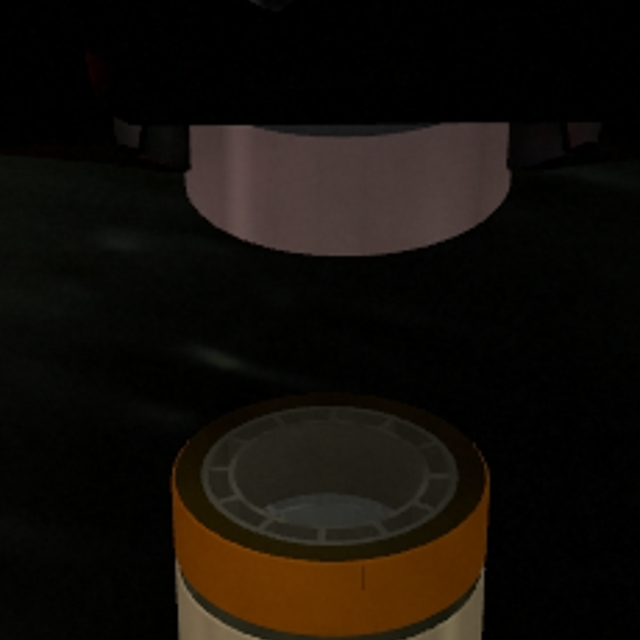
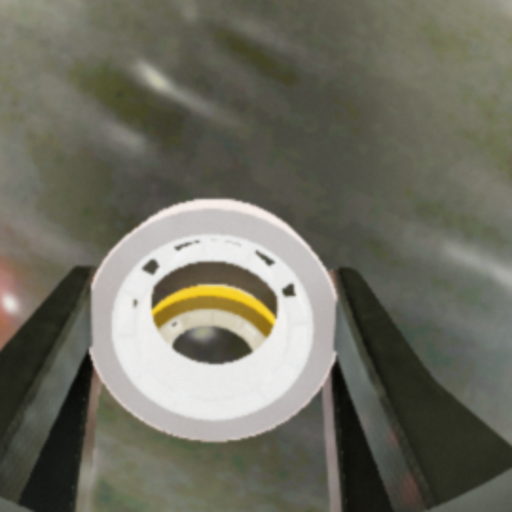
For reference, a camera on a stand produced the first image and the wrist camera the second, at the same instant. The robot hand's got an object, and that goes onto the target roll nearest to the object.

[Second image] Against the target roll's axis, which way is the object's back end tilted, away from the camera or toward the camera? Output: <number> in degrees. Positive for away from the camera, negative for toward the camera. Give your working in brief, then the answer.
If it were straight, the object would be seen about 14° from end-on
It's seen about 15° from end-on
Its back end leans 15 - 14 = 1° away from the camera, so its leading end points toward the camera
Final answer: 1
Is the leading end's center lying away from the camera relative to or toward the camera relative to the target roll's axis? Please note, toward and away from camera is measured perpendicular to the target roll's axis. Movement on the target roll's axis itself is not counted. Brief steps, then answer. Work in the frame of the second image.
The second image: leading end at (214,306), target roll at (209,370)
The first image: leading end at (345,179), target roll at (328,472)
Let g be the gap along the axis, d the offset away from the second image's camera, and s the offset to the right in the second image
s ≈ -0.9 mm
In the second image it looks -13.2 mm out along the axis: 0.34 g + 0.94 d + 0.01 s = -13.2
In the first image it looks 40.8 mm out along the axis: 0.83 g - 0.55 d - 0.07 s = 40.8
Solving: g = 32.1 mm, d = -25.6 mm
Final answer: toward
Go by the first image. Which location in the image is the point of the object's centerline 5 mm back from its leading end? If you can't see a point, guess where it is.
(345,147)
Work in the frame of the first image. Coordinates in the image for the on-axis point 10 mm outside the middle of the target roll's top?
(328,410)
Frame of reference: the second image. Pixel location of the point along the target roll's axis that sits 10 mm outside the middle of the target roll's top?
(207,383)
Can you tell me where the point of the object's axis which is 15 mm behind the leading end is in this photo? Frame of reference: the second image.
(212,328)
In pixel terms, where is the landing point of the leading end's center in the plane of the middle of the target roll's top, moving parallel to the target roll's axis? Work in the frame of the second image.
(219,277)
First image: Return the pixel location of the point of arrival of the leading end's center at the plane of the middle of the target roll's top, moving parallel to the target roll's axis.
(344,376)
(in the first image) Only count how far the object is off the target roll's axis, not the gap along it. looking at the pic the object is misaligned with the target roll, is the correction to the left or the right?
to the left
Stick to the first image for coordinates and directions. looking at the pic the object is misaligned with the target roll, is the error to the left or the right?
to the right
